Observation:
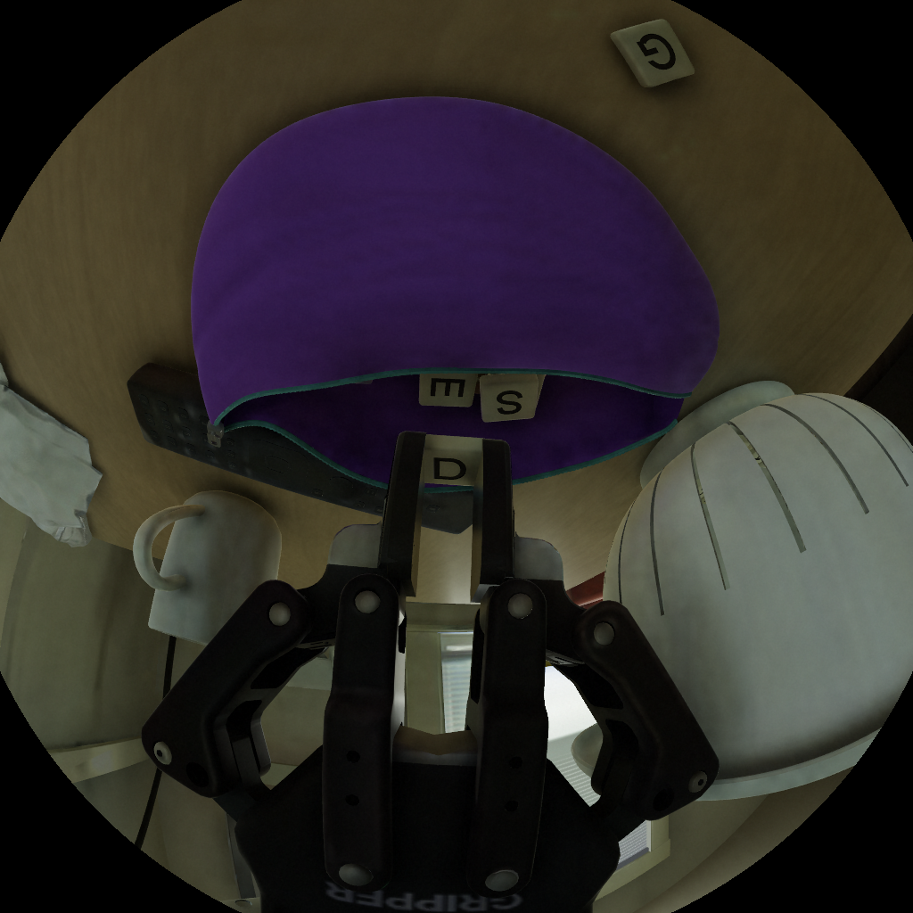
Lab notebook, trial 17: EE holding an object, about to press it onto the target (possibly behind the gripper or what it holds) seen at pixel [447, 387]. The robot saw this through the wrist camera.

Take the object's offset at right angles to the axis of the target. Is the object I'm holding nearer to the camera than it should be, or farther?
It's farther than it should be.
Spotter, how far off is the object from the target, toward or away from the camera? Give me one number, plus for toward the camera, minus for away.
-1.6 mm
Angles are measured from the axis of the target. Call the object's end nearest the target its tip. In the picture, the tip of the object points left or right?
right
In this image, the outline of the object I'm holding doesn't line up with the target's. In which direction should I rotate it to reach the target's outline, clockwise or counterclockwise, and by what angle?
Clockwise, 2°.
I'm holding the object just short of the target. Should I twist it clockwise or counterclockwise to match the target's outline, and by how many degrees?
Clockwise, 2 degrees.
